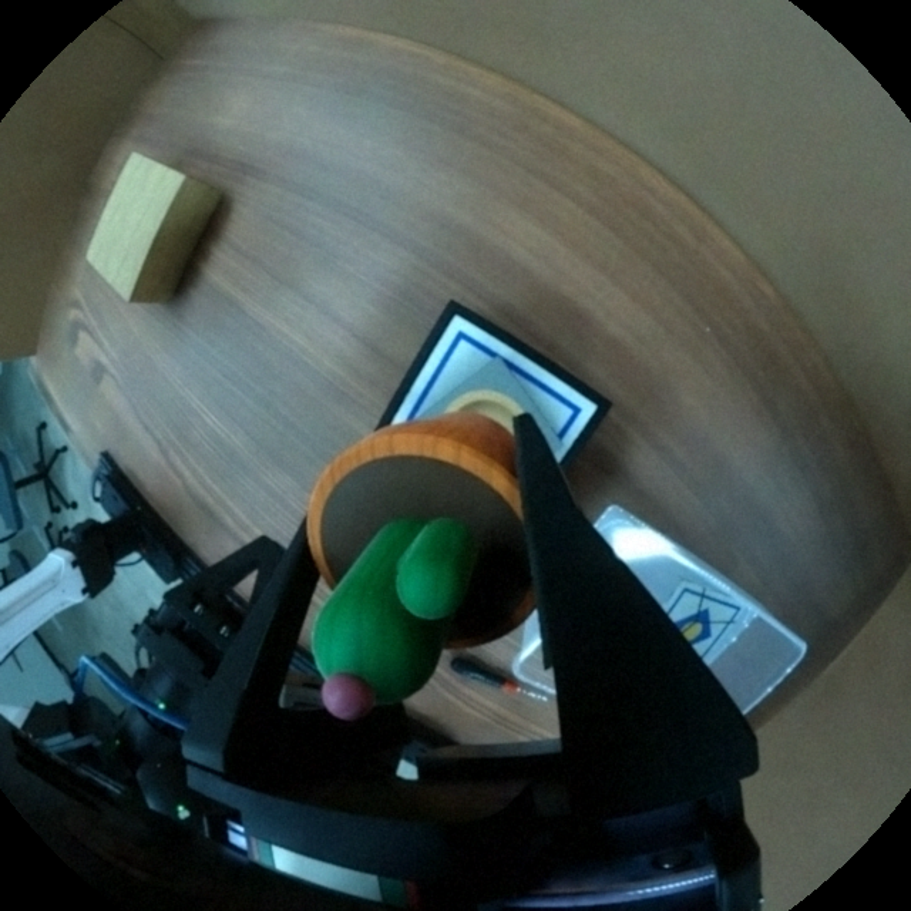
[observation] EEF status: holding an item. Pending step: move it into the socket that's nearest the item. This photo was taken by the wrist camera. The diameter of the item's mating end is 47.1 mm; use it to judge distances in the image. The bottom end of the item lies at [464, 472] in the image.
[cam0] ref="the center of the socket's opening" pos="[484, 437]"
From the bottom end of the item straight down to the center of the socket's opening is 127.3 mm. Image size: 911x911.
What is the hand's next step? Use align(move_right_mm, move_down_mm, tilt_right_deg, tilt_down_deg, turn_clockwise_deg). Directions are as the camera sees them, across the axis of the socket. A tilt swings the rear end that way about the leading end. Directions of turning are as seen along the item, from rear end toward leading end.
align(-3.1, 13.4, 3, -4, 0)
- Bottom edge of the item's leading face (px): [464, 528]
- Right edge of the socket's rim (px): [521, 438]
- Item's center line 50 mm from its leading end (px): [426, 547]
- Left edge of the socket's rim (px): [446, 436]
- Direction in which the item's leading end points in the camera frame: [0.20, -0.31, 0.93]
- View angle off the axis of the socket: 12.4 degrees
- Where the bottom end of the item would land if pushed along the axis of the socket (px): [488, 417]
